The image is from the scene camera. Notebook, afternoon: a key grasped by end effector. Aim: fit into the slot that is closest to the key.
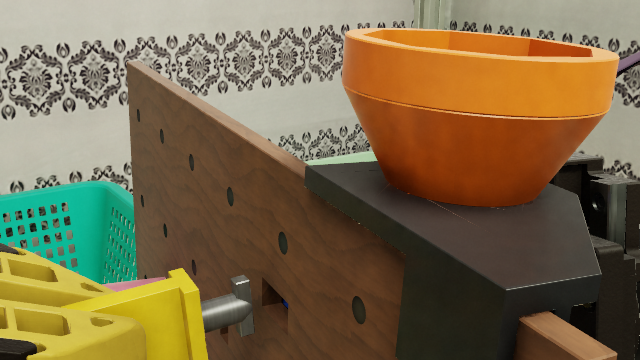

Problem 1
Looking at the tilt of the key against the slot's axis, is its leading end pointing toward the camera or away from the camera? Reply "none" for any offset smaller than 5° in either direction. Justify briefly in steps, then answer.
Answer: If it were straight, the key would be seen about 71° from end-on
It's seen about 74° from end-on
Its rear end leans 74 - 71 = 3° away from the camera, so its leading end points toward the camera
Answer: none

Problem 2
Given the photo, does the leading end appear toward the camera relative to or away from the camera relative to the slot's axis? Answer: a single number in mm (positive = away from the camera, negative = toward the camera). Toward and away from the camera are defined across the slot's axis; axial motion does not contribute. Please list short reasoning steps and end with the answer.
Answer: Leading end at (250, 303), slot at (274, 305)
Gap along the axis ≈ 7.4 mm
Pushed straight in, it lands at (275, 299)
Its miss has a component of 2.1 px toward the camera
Scale that way ≈ 1.31 px/mm
Offset = 2.1 / 1.31 = 1.6 mm
Answer: -1.6

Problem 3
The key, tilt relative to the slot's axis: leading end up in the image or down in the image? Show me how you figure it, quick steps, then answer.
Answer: Leading end at (250, 303)
20 mm back along its center line: (176, 325)
If it were straight, that would be at (175, 318)
The difference has a component of 7.1 px down in the image
At about 3.99 px/mm, that's 7.1 / 3.99 = 1.8 mm
Its rear end leans asin(1.8 / 20) = 5° that way, so its leading end points up in the image
Answer: Up
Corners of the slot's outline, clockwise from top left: (262, 277), (288, 304), (287, 334), (262, 305)
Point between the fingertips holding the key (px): (140, 340)
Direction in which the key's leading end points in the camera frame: [0.89, -0.20, 0.40]
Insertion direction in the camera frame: [0.90, -0.11, 0.43]
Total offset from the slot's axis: 2.2 mm
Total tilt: 6°
